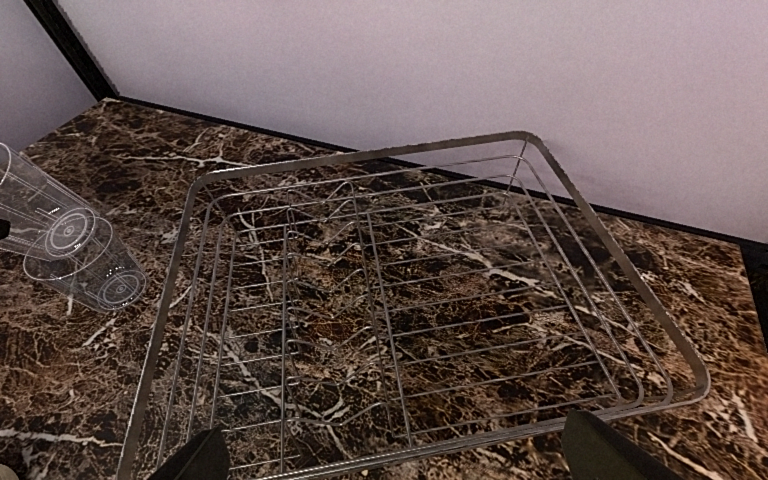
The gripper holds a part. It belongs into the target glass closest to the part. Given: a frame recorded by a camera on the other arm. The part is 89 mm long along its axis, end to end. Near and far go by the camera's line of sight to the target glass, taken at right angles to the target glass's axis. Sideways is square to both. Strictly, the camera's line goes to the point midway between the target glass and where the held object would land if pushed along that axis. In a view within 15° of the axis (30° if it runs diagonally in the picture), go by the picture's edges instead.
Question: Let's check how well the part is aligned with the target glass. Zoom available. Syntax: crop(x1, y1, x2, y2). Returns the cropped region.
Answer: crop(0, 130, 200, 330)
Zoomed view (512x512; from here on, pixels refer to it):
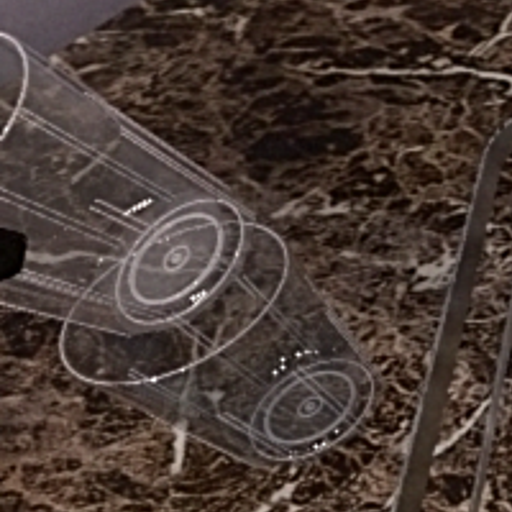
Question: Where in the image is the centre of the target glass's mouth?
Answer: (177, 297)
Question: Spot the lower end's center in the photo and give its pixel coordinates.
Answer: (181, 260)
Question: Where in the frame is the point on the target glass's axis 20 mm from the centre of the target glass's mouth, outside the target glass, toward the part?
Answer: (139, 266)
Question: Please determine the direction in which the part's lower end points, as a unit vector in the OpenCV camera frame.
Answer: [0.19, 0.42, 0.89]
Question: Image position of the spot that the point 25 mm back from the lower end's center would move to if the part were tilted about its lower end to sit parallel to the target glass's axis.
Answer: (132, 218)
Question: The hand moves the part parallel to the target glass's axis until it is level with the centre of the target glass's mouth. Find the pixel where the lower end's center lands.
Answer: (204, 280)
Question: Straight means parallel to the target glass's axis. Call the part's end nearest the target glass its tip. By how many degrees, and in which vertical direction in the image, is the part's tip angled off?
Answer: 15° up
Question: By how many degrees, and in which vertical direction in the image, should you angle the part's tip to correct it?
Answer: 15° down
